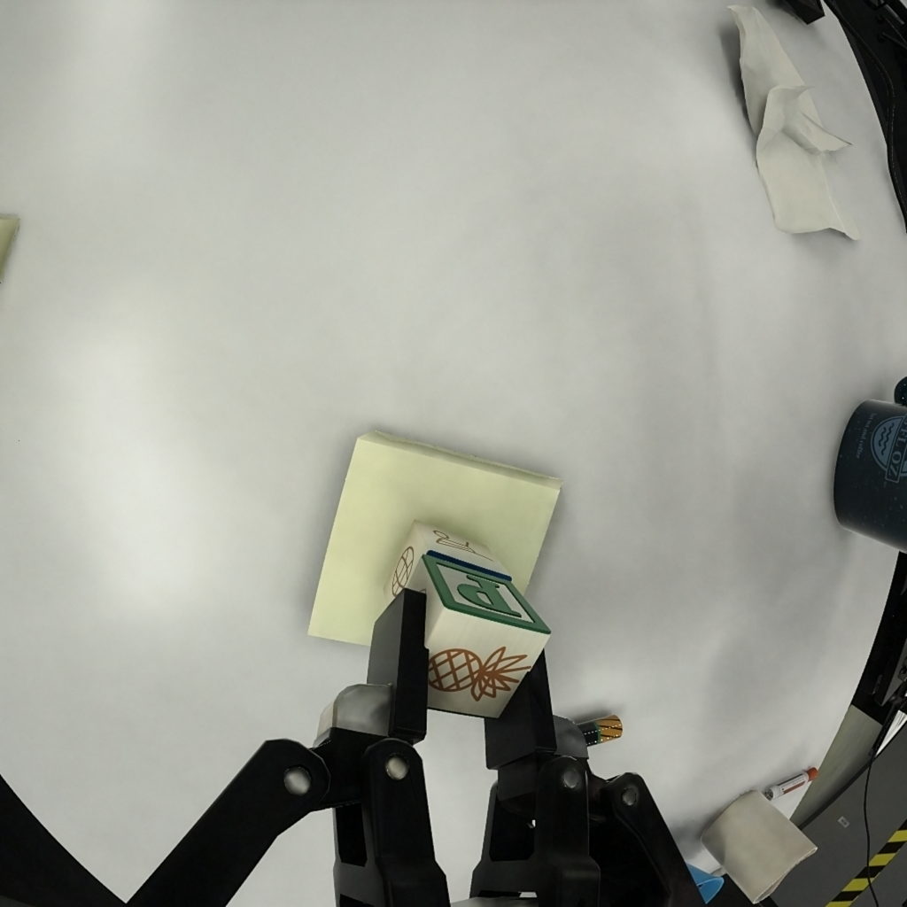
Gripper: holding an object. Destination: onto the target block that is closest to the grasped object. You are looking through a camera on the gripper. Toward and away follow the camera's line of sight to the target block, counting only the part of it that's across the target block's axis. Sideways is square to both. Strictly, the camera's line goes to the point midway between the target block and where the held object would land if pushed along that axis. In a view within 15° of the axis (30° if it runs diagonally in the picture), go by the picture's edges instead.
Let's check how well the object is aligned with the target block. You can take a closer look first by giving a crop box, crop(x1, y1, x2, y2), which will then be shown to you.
crop(320, 440, 580, 700)
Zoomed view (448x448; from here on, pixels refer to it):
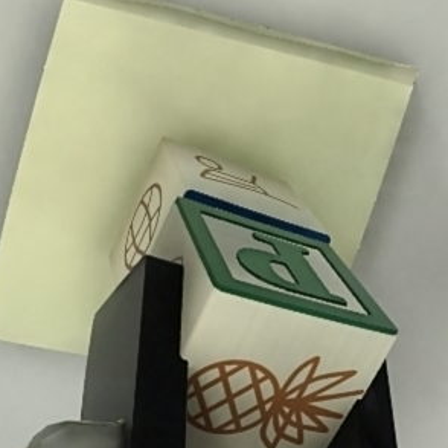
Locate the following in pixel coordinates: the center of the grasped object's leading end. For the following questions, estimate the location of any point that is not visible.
[219, 294]
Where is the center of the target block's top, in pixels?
[229, 284]
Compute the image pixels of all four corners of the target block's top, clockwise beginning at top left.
[187, 188], [333, 236], [265, 367], [122, 330]
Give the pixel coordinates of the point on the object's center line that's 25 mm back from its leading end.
[259, 378]
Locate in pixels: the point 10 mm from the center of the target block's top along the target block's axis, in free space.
[242, 312]
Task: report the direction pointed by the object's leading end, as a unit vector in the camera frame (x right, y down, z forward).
[-0.24, -0.19, 0.95]
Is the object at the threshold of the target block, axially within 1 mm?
no
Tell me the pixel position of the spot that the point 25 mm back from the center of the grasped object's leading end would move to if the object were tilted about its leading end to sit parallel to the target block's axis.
[258, 378]
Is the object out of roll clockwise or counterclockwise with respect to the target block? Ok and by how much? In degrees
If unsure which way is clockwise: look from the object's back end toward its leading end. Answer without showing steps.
0°
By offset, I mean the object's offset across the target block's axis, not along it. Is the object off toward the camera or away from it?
toward
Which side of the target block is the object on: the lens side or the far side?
the lens side
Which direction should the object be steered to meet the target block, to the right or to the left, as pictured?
It should be steered to the right.
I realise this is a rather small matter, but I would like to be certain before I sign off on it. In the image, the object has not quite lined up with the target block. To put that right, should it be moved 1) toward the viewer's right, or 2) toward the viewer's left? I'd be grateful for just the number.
1
